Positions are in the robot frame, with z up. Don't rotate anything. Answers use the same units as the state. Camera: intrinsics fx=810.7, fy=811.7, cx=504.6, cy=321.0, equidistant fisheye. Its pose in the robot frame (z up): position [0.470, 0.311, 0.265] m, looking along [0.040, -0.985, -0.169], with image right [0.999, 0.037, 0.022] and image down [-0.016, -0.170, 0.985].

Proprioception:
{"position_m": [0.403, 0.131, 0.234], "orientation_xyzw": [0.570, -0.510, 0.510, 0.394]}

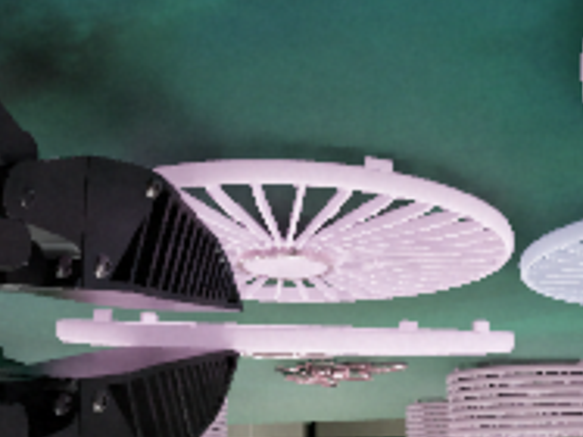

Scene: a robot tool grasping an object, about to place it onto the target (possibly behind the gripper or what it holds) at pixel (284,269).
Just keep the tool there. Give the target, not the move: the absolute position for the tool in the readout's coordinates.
[0.403, 0.131, 0.234]
